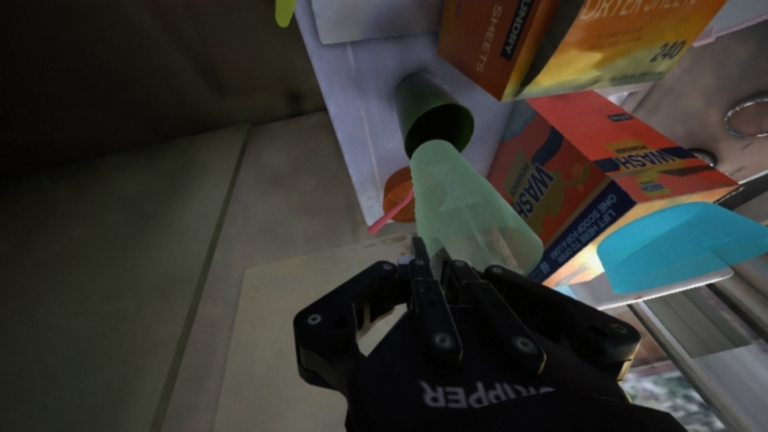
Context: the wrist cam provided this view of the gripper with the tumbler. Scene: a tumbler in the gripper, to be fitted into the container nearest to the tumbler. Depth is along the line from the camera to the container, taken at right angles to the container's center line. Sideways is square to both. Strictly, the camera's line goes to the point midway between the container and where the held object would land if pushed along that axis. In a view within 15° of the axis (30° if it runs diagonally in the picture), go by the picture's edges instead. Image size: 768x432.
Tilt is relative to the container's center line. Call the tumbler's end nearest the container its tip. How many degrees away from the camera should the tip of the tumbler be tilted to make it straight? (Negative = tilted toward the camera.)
-12°
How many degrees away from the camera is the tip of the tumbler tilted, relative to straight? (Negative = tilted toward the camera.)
12°
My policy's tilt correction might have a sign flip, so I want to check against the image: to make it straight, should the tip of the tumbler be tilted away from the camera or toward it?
The tip should be tilted toward the camera.
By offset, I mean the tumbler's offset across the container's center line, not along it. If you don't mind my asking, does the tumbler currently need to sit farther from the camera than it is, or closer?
closer
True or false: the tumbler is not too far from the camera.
False
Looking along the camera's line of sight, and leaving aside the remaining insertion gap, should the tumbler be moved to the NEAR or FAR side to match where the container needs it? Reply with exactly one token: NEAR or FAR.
NEAR
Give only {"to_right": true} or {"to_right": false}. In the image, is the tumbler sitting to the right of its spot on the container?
{"to_right": false}
